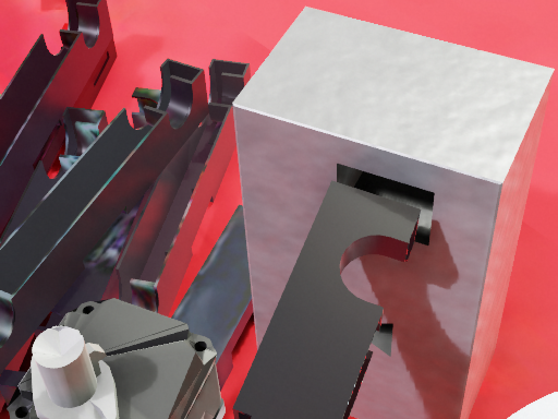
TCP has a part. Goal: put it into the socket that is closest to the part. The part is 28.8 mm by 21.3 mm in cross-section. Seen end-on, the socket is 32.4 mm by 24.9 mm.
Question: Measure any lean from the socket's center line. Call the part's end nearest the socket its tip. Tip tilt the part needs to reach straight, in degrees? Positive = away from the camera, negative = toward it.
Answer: +10°
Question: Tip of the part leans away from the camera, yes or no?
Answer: No
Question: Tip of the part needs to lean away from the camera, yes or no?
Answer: Yes
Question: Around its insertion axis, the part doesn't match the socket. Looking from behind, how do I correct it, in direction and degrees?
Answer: Counter-clockwise by 6°
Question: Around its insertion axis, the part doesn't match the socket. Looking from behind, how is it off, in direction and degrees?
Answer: Clockwise by 6°
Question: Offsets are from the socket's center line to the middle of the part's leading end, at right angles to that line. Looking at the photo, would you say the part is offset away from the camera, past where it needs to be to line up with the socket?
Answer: No
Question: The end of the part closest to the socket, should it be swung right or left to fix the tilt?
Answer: It should be swung right.
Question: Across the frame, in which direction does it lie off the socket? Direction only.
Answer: left
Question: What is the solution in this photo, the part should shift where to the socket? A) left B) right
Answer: B
